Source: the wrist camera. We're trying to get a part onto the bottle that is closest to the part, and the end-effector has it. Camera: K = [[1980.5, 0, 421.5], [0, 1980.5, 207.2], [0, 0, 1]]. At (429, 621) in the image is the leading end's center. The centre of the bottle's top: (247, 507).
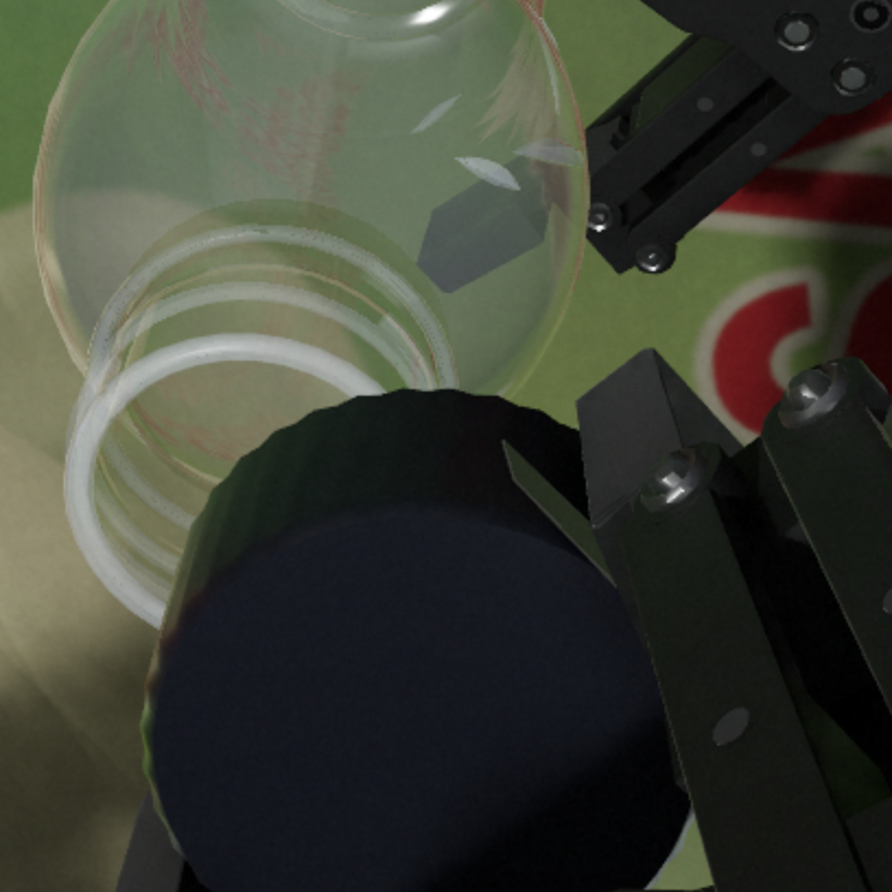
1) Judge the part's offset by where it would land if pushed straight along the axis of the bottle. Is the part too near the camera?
Yes
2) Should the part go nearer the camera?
No
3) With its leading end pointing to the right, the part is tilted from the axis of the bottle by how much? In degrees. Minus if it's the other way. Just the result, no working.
-1
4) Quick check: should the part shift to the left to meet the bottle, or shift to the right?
It should shift to the left.
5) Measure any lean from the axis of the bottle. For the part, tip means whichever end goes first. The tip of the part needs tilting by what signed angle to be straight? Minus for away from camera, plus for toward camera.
+5°
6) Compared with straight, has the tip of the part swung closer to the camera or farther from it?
farther
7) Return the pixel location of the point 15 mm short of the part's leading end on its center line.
(425, 735)
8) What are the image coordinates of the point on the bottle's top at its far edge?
(229, 658)
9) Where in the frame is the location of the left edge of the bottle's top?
(61, 481)
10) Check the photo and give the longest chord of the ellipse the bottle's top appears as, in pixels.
371 px
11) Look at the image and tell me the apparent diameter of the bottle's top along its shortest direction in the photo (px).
309 px
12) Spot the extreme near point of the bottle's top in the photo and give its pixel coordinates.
(266, 343)
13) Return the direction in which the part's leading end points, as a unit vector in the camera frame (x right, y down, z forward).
[0.02, -0.34, 0.94]
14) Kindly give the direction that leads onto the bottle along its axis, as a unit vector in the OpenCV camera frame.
[0.04, -0.41, 0.91]
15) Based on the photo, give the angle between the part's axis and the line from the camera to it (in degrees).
32°
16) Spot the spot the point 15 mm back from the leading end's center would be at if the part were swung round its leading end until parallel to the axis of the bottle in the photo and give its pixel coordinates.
(421, 748)
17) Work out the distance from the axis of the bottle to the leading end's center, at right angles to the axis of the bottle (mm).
17.7 mm
